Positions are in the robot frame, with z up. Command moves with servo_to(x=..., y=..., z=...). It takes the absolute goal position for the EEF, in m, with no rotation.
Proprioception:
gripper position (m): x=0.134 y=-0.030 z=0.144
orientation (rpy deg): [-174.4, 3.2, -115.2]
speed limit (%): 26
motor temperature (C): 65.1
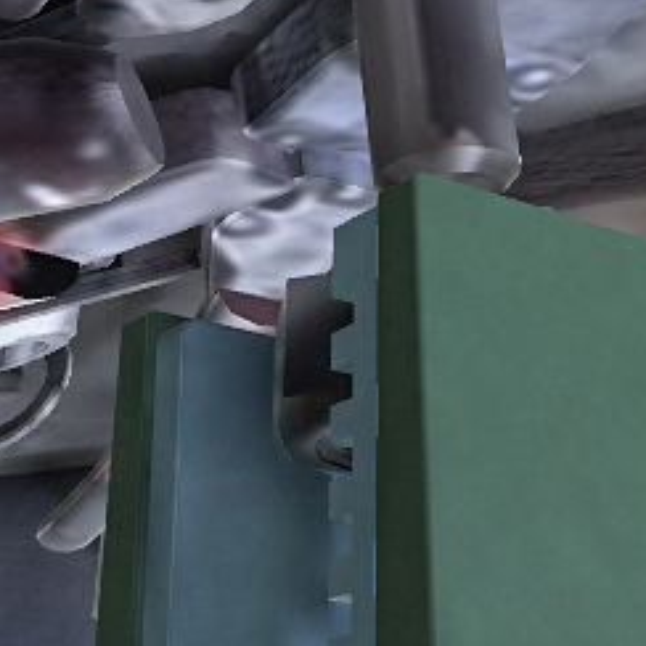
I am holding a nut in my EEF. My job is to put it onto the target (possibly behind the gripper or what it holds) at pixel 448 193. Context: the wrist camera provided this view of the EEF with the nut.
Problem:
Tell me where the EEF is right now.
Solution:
x=0.134 y=-0.030 z=0.144
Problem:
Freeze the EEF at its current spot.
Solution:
servo_to(x=0.134, y=-0.030, z=0.144)
